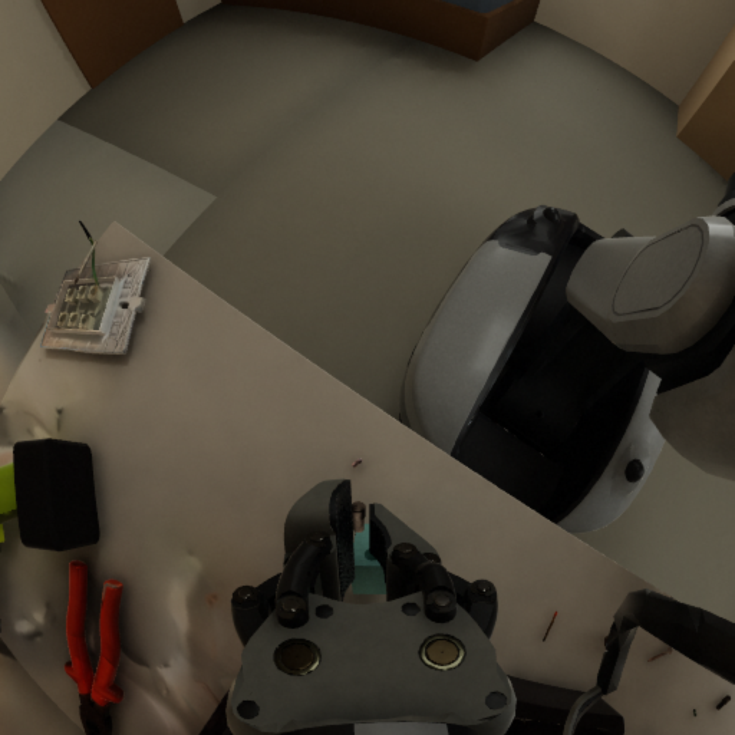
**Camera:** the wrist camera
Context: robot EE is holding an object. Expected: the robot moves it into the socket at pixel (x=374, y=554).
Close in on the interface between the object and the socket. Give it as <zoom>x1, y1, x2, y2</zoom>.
<zoom>290, 480, 440, 630</zoom>
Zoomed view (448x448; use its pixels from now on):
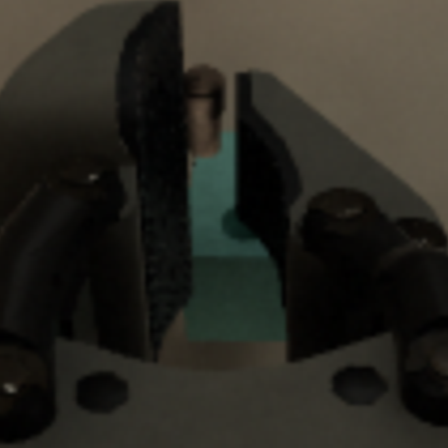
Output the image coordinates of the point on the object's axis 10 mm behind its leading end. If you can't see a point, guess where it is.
[203, 104]
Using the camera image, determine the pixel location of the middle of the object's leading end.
[204, 150]
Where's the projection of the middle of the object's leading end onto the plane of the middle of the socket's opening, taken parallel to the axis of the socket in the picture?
[211, 223]
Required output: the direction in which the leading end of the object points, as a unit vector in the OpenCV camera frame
[0.01, 0.97, 0.25]
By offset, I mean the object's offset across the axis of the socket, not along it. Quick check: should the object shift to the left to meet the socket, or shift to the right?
It should shift to the right.
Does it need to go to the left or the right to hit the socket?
right
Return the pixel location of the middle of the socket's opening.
[250, 221]
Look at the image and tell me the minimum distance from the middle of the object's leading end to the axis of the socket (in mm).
7.0
